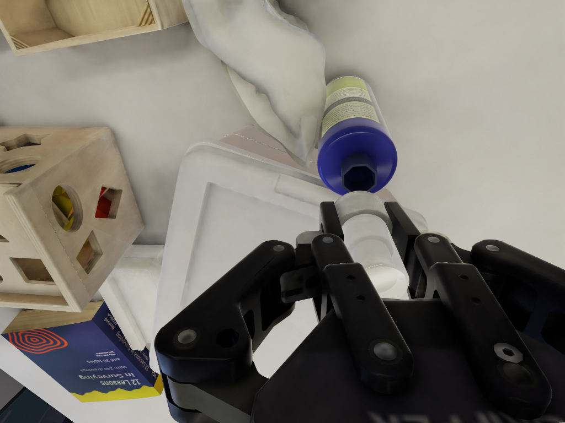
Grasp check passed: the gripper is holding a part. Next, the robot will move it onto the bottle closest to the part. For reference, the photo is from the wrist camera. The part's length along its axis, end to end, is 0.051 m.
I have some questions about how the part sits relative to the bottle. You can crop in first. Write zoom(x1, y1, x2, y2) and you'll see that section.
zoom(250, 120, 450, 320)
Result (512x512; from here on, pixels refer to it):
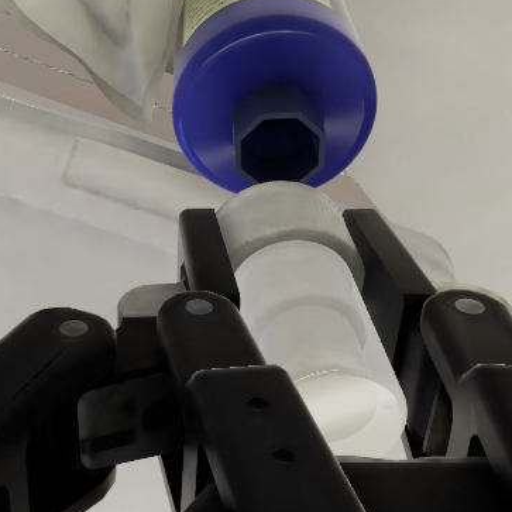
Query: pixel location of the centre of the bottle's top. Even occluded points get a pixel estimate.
[279, 153]
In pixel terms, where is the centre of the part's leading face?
[273, 243]
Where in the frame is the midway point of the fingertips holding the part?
[272, 251]
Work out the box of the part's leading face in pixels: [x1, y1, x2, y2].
[203, 180, 345, 300]
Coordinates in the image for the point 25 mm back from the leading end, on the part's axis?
[298, 318]
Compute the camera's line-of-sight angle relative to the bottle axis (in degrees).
30°
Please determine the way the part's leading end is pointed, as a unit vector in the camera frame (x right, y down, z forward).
[0.02, -0.51, 0.86]
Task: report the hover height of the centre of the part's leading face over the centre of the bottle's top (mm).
37.5 mm
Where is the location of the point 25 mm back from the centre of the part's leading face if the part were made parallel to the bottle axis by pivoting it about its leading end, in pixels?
[285, 326]
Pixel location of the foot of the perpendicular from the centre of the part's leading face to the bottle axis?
[296, 246]
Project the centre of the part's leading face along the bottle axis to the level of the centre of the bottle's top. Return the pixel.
[261, 150]
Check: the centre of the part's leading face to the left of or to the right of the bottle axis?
left
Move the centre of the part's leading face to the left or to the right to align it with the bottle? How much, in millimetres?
right, 4.1 mm
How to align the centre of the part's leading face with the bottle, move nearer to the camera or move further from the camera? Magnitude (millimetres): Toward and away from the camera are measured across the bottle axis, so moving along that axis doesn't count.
further, 1.6 mm
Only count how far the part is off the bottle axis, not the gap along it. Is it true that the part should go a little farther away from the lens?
Yes
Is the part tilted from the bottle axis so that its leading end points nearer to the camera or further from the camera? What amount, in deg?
further, 3°
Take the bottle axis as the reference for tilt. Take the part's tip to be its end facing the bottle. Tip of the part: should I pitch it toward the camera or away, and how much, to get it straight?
Toward, 3°
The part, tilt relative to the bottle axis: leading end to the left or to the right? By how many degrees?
left, 5°
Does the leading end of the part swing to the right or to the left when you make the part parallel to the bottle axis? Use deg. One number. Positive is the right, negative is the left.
5
